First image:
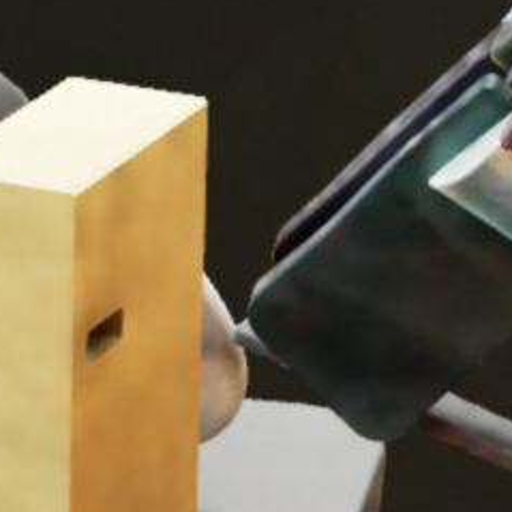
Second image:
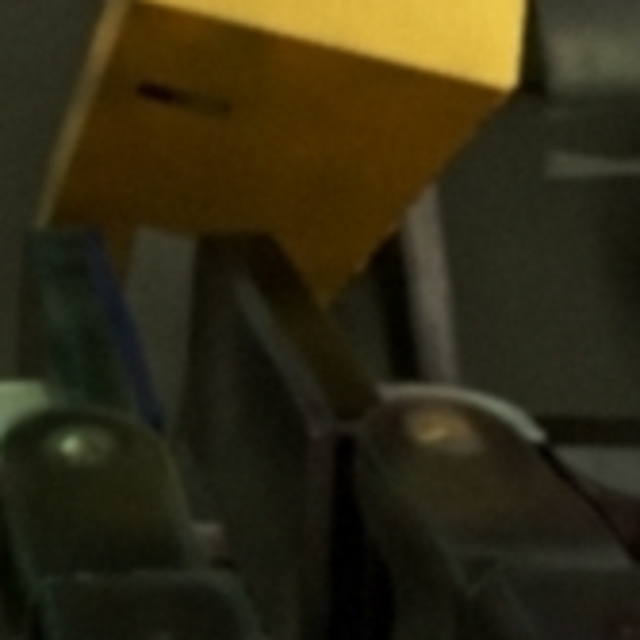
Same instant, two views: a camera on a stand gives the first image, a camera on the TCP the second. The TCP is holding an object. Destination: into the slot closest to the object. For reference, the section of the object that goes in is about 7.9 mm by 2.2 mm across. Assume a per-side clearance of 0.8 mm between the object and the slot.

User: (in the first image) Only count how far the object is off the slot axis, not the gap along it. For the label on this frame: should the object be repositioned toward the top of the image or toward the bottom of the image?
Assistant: Bottom
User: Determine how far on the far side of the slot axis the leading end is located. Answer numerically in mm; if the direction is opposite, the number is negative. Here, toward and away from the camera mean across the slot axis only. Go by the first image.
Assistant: -0.4
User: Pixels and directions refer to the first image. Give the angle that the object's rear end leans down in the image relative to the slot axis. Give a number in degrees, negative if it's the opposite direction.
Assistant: 15
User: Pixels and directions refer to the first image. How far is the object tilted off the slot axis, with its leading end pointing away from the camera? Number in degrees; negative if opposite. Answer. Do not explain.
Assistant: -8
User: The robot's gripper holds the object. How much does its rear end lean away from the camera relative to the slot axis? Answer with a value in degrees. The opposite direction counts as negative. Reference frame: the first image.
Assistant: 8
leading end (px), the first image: [244, 323]
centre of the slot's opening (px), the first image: [104, 336]
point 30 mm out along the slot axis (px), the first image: [367, 382]
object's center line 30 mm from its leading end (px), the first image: [500, 441]
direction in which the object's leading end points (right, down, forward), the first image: [-0.89, -0.40, 0.22]
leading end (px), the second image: [174, 233]
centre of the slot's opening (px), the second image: [183, 99]
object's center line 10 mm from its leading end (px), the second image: [153, 339]
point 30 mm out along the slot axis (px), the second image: [128, 388]
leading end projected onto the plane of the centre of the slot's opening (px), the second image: [201, 86]
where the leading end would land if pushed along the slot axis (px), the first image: [109, 300]
